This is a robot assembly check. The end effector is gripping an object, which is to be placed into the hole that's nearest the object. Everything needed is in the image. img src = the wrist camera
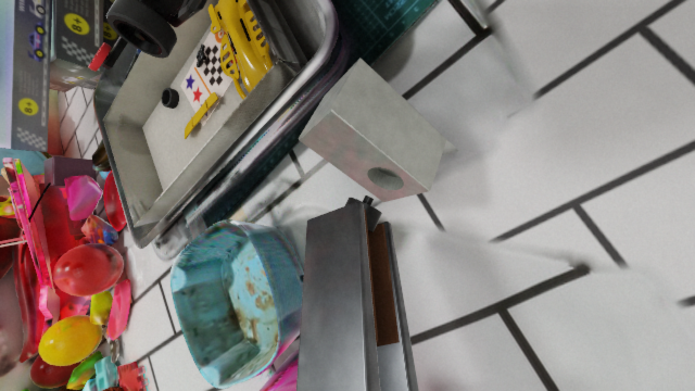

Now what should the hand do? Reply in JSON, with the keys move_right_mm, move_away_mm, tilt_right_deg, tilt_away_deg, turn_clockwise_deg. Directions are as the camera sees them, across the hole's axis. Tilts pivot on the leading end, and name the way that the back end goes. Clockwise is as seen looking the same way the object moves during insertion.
{"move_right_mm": 3.4, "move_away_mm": 2.4, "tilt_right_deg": 3, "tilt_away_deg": -17, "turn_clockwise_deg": 0}
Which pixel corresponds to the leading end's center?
(369, 197)
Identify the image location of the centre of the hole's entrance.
(385, 179)
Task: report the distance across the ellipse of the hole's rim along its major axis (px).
38
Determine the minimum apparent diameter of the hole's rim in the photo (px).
19
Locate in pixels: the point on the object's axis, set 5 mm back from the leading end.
(364, 207)
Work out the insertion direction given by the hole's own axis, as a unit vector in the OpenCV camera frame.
[0.39, -0.83, 0.41]
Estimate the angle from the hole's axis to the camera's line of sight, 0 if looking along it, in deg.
60
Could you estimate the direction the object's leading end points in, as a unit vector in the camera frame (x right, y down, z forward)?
[0.45, -0.89, 0.12]
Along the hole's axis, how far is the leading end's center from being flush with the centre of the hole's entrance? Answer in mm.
12.8 mm
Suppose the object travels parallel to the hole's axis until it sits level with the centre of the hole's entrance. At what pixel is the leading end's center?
(379, 174)
